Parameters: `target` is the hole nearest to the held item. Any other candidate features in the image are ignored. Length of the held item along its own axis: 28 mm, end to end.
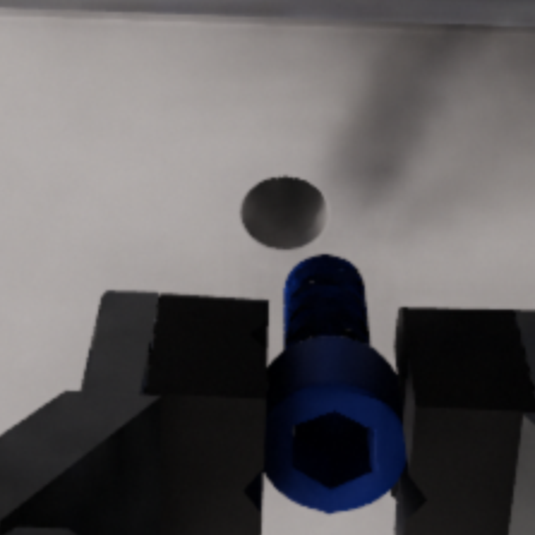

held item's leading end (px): (324, 288)
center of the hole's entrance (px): (284, 213)
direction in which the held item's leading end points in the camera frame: [0.07, -0.32, 0.95]
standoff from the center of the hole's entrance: 8.4 mm
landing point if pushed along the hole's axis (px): (322, 240)

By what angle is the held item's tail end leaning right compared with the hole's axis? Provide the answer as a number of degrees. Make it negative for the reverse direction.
0.4

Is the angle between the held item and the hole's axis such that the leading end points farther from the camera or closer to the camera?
farther

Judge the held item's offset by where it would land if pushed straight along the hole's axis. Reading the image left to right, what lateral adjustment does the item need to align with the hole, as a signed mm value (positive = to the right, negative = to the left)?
-4.0 mm

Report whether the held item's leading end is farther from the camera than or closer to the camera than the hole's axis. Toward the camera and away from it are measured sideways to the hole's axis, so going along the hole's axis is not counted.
farther

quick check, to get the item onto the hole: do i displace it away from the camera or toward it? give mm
toward the camera, 3.4 mm
